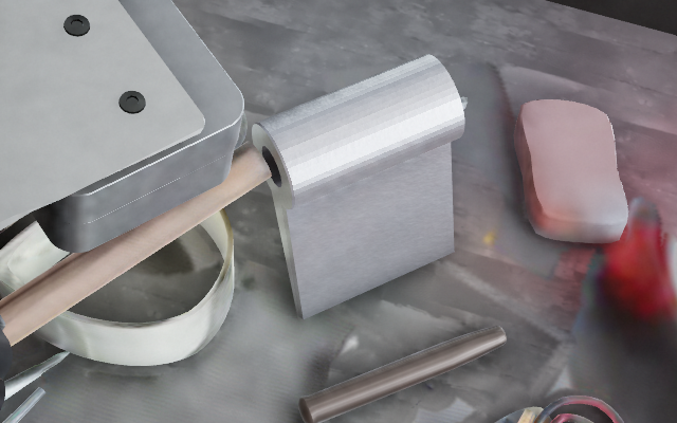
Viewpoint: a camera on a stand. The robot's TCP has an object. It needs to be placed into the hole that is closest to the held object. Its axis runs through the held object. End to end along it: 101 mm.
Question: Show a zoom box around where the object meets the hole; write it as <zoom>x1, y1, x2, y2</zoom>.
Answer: <zoom>90, 80, 320, 310</zoom>
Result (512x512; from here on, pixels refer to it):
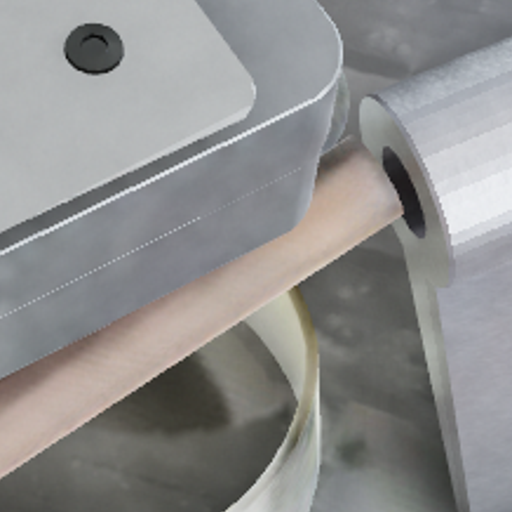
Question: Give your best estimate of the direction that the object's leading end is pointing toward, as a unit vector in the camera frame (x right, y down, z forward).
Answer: [0.81, -0.54, 0.22]
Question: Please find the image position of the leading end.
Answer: (376, 175)
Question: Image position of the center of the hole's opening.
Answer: (403, 193)
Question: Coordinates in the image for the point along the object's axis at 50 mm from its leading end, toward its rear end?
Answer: (14, 411)
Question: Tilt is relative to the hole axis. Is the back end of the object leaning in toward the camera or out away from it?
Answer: away
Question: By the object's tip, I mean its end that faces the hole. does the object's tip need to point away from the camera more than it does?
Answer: yes
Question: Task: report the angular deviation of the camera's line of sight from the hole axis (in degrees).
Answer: 76 degrees
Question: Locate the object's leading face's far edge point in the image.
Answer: (367, 178)
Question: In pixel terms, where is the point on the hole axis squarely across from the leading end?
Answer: (374, 205)
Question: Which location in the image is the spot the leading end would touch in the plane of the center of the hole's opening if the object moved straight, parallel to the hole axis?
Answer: (406, 162)
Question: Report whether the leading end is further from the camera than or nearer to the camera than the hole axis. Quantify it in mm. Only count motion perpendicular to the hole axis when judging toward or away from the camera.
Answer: nearer, 7.0 mm
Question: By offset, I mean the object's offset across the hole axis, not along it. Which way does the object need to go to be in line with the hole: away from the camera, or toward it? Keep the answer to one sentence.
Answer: It needs to go away from the camera.
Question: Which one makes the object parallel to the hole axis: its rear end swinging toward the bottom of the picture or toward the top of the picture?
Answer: up
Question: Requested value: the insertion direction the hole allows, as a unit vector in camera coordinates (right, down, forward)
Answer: [0.89, -0.38, 0.27]
